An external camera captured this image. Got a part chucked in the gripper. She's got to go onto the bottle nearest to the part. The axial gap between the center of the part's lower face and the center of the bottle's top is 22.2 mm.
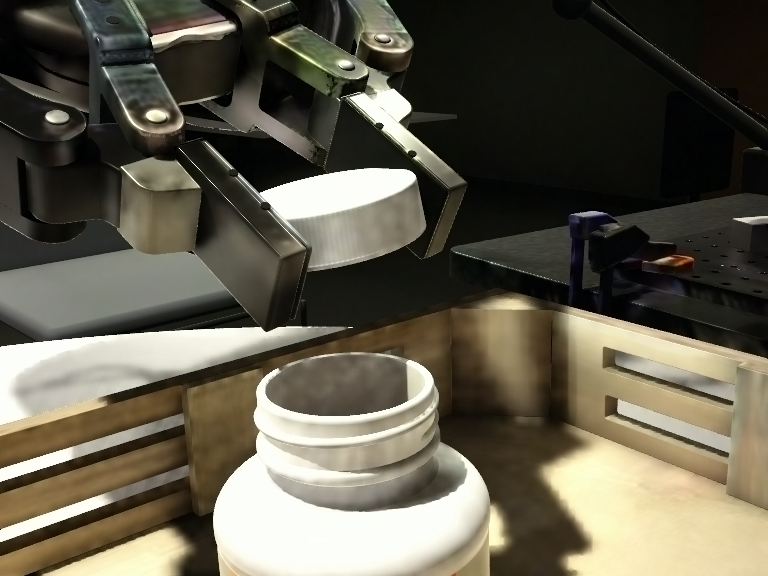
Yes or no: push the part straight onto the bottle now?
No. Tilt the part's rear end 9° right and 2° farther from the camera, pivoting on its leading end. Move the part 0.6 mm right and 26.8 mm closer to the camera. Then push it straight on.
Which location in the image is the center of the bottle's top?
(345, 382)
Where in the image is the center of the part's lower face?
(335, 241)
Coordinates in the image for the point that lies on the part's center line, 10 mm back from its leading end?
(326, 197)
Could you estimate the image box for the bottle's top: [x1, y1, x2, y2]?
[256, 351, 434, 418]
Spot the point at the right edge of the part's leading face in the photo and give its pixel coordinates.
(426, 224)
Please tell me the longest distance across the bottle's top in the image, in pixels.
179 px
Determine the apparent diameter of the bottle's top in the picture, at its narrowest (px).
66 px
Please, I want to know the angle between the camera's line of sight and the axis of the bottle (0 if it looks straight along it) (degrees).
68°
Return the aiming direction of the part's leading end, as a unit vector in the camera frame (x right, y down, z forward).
[0.18, 0.93, 0.31]
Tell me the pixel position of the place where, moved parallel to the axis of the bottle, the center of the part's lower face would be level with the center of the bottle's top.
(340, 337)
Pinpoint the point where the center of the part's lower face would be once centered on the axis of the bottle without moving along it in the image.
(340, 272)
